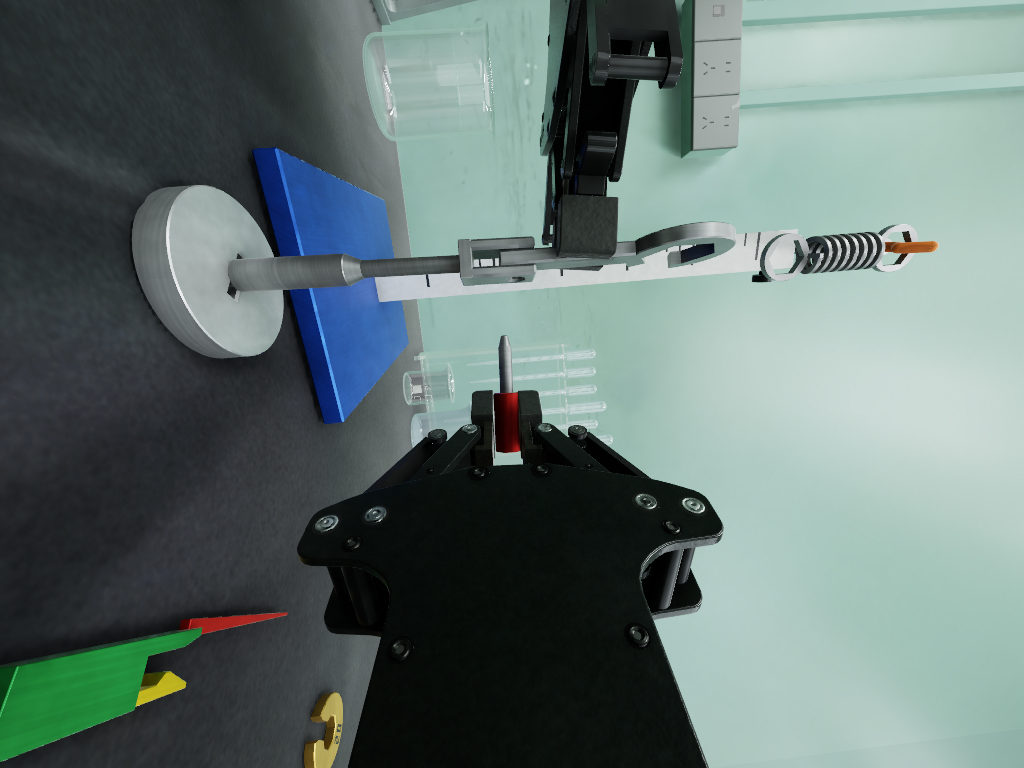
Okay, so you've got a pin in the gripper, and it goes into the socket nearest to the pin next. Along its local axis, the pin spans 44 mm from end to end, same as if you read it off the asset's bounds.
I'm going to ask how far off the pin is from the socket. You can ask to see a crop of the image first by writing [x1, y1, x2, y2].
[420, 270, 600, 450]
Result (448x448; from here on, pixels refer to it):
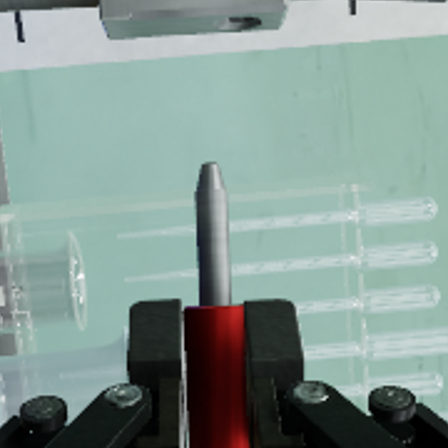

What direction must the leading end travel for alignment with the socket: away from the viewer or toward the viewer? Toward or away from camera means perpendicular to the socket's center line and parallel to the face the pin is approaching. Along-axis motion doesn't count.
toward

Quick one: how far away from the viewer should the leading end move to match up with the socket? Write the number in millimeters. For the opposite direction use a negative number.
-9.8

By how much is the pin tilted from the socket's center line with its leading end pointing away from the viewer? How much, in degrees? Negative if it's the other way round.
0.6

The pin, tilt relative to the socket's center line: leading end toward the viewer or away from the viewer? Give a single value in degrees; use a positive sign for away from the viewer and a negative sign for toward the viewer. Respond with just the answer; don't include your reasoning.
0.6

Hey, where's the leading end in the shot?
(209,163)

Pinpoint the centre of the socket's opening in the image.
(238,22)

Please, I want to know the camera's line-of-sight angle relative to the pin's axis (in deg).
82.9

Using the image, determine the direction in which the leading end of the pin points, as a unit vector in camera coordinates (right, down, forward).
[-0.04, -1.00, 0.00]

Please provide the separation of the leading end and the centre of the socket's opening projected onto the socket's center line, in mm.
18.5

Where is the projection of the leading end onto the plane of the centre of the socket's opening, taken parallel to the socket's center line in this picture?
(202,41)

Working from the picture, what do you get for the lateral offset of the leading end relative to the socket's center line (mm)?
11.2
